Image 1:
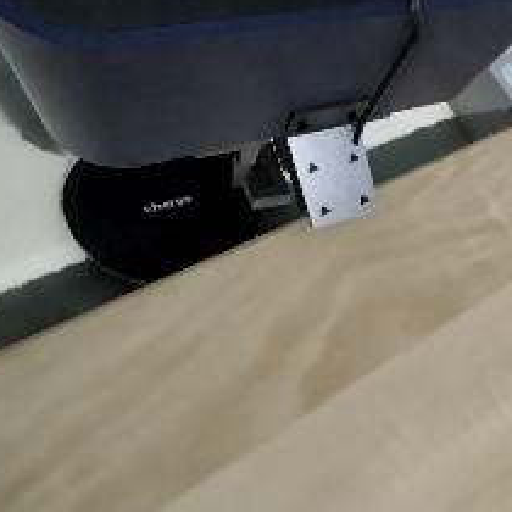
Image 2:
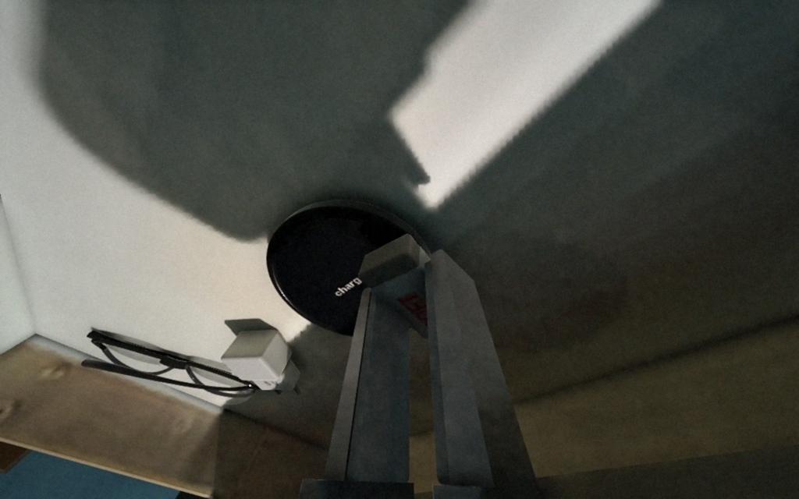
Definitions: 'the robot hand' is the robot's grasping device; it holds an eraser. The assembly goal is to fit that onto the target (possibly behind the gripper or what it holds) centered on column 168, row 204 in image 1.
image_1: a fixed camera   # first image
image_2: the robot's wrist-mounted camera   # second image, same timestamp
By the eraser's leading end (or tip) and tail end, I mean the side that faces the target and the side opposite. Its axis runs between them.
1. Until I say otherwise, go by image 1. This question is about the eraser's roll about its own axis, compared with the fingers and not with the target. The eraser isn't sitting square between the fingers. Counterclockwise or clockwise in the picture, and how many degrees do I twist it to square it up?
Counterclockwise, 2.9°
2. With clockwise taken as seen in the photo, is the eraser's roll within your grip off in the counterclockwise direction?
No
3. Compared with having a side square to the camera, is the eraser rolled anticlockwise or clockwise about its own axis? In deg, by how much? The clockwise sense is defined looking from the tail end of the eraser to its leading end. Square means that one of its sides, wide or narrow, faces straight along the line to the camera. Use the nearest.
Anticlockwise, 28.1°
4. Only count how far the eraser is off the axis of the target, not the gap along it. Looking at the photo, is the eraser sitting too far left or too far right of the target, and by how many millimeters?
Too far right, 40 mm
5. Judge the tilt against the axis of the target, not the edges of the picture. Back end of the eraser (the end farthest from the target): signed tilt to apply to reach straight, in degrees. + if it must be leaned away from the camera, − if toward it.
3.0°
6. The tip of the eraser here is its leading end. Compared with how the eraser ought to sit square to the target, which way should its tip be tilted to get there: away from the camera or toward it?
Toward it
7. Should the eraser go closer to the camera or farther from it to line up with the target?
Closer
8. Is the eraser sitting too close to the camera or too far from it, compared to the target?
Too far
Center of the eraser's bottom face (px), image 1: (256, 172)
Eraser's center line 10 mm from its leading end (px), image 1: (258, 163)
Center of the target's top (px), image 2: (350, 285)
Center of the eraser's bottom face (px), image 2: (417, 279)
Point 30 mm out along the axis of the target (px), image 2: (329, 335)
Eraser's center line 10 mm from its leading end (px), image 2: (416, 300)
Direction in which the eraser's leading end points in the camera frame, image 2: [0.10, -0.59, 0.80]
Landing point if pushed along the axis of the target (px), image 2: (419, 250)
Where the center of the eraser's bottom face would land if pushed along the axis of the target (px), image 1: (253, 191)
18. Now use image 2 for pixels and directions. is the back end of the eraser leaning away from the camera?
yes
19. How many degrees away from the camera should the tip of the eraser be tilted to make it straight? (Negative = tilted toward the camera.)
2.7°
